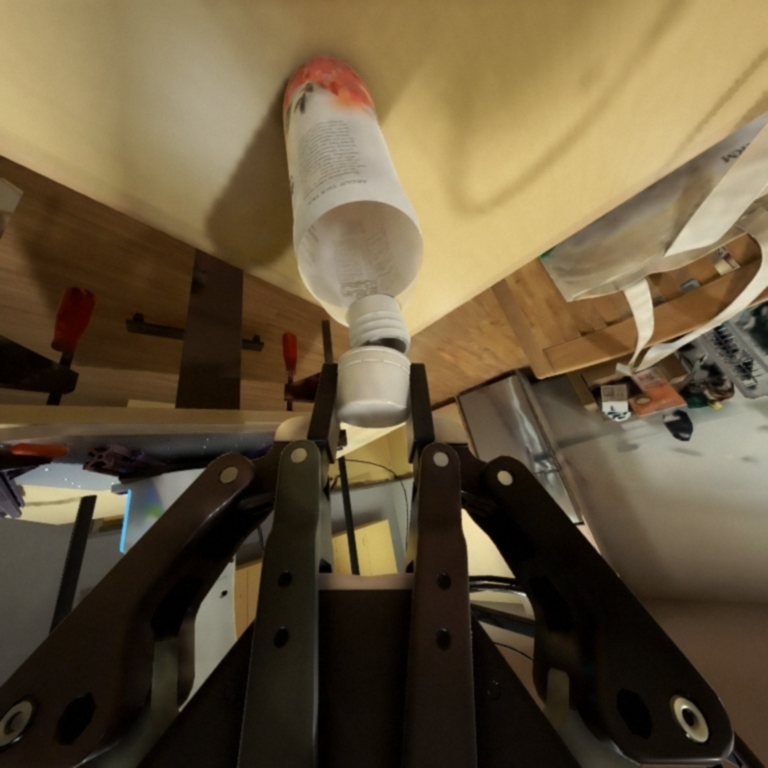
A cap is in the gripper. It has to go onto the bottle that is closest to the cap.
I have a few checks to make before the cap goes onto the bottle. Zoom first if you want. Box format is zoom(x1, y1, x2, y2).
zoom(310, 320, 440, 450)
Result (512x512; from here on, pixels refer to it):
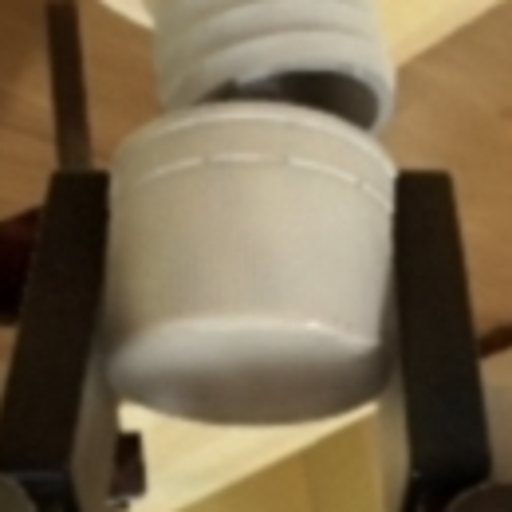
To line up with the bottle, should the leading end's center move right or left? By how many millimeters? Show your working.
Leading end at (253, 187), bottle at (284, 126)
Gap along the axis ≈ 5.4 mm
Pushed straight on, it lands at (245, 145)
Its miss has a component of 42.8 px left
Scale that way ≈ 8.83 px/mm
Offset = 42.8 / 8.83 = 4.8 mm
=> Right, 4.8 mm
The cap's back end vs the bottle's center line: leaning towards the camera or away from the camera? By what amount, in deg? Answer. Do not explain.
Towards, 6 deg
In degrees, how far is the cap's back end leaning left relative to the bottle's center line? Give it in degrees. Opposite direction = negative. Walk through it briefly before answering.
Leading end at (253, 187)
20 mm back along its center line: (249, 352)
If it were straight, that would be at (288, 355)
The difference has a component of 37.1 px left
At about 9.66 px/mm, that's 37.1 / 9.66 = 3.8 mm
Its back end leans asin(3.8 / 20) = 11° that way, so its leading end points right
=> 11
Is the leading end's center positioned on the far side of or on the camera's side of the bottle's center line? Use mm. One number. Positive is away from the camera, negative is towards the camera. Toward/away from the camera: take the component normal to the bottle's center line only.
2.4
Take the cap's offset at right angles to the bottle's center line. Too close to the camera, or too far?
Too far.
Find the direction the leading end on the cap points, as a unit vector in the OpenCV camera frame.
[0.01, -0.88, 0.48]
